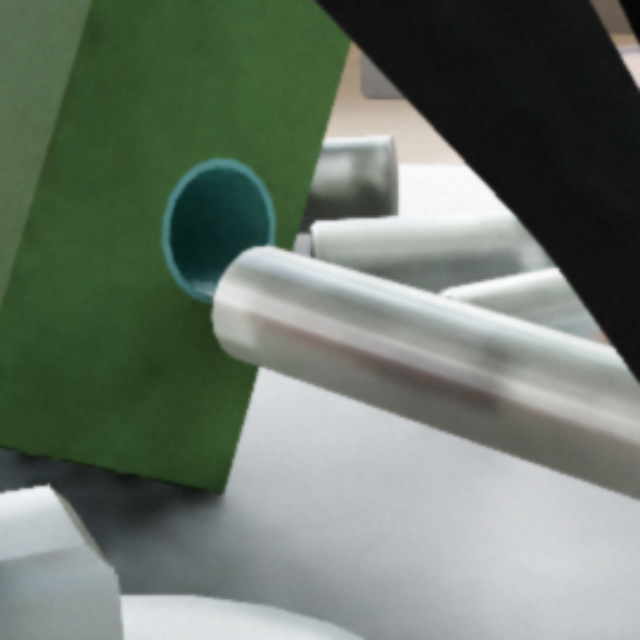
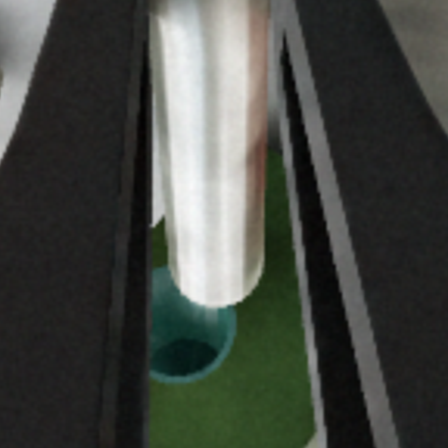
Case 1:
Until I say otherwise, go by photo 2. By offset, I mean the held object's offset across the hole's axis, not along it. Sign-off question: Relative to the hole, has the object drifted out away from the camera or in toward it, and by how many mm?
Out away from the camera, 4 mm
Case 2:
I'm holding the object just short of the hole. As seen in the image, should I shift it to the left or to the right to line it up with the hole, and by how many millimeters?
To the left, 6 mm
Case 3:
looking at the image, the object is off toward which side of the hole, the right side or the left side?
the right side
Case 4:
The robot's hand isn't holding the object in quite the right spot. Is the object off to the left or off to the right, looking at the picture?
It's off to the right.
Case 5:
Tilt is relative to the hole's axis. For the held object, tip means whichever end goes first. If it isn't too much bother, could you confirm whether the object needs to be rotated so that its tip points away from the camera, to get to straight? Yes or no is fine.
Yes
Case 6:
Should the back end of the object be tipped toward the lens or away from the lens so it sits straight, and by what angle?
Toward the lens, 6°
